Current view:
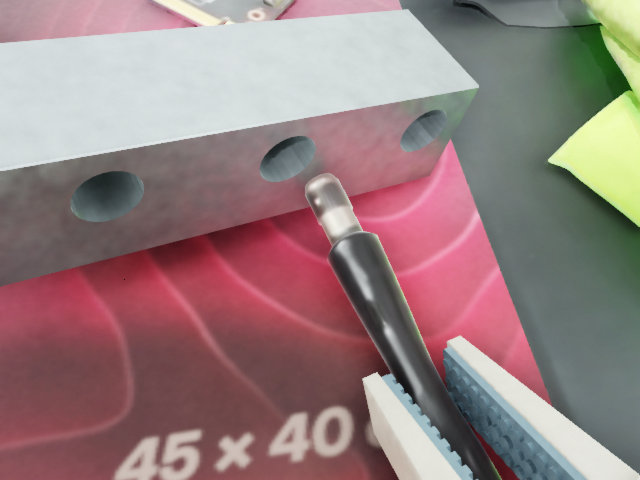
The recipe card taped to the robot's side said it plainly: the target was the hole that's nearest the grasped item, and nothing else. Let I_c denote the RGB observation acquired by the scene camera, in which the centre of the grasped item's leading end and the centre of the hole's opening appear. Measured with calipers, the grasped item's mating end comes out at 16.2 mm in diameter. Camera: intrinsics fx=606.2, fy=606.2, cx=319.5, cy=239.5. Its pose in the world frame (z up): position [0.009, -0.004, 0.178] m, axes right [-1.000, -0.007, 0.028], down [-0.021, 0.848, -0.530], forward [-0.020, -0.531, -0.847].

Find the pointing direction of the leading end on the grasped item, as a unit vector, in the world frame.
[0.41, -0.90, 0.14]
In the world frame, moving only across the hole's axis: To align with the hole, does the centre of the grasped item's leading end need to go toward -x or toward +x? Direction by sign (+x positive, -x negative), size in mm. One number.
7.8
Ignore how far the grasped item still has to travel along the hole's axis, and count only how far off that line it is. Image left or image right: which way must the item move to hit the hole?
Image left
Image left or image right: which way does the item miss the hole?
Image right
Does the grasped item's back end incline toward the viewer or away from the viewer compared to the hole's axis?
Away
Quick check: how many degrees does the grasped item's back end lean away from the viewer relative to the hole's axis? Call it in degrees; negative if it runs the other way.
6
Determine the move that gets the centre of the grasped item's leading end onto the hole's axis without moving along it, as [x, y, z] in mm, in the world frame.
[7.8, 4.3, 12.6]
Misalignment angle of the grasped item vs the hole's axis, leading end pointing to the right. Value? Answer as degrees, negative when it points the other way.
7
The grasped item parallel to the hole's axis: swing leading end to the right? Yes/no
No
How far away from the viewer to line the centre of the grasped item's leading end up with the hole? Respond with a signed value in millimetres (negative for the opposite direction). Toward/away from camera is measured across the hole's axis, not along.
-14.9
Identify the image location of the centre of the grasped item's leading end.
(319, 182)
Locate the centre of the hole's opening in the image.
(288, 159)
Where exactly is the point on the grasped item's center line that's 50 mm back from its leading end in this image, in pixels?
(392, 330)
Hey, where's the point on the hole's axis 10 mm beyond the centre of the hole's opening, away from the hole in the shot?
(304, 184)
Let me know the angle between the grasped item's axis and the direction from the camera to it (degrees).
65 degrees
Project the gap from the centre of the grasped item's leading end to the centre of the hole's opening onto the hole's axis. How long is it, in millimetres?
2.7 mm
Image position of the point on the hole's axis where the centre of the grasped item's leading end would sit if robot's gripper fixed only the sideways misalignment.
(292, 166)
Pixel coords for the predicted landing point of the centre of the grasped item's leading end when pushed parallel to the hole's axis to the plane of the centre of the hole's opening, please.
(314, 175)
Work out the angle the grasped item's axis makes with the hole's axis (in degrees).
9 degrees
